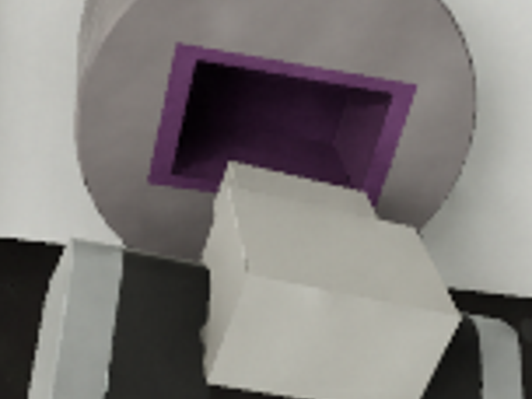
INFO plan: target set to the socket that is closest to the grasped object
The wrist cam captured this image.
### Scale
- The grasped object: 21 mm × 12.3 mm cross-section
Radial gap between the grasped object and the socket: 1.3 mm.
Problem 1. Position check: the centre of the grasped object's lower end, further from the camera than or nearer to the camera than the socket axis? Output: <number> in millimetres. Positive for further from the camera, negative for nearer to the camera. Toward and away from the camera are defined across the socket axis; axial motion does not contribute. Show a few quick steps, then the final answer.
Leading end at [287, 207], socket at [281, 134]
Gap along the axis ≈ 7.4 mm
Pushed straight in, it lands at [277, 175]
Its miss has a component of 38.1 px further from the camera
Scale that way ≈ 7.33 px/mm
Offset = 38.1 / 7.33 = 5.2 mm
Answer: 5.2
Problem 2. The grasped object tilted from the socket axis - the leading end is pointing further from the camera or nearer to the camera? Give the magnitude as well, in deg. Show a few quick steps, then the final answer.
Leading end at [287, 207]
20 mm back along its center line: [322, 312]
If it were straight, that would be at [320, 314]
The difference has a component of 1.3 px nearer to the camera
At about 8.07 px/mm, that's 1.3 / 8.07 = 0.2 mm
Its tail end leans asin(0.2 / 20) = 1° that way, so its leading end points further from the camera
Answer: 1 degree further
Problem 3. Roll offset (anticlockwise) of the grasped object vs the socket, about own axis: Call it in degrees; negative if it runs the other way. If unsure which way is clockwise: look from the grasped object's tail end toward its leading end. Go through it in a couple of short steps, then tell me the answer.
Across its leading end, its midline runs from [218, 192] to [353, 222]
Matched to the socket, that would run from [216, 198] to [355, 216]
So it's rolled about 5° clockwise
Answer: -5
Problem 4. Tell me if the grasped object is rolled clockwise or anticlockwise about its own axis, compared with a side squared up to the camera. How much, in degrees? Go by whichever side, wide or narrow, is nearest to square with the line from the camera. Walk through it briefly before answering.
Across its leading end, its midline runs from [218, 192] to [353, 222]
Square to the camera, that would run from [218, 230] to [356, 184]
So it's rolled about 35° clockwise
Answer: 35 degrees clockwise
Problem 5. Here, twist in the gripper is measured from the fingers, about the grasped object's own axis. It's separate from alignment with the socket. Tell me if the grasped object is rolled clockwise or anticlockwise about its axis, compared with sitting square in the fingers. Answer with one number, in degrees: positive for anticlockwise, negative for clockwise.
-1
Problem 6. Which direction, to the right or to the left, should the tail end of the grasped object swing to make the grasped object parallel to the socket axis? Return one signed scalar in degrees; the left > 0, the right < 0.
1
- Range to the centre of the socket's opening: 11.9 cm
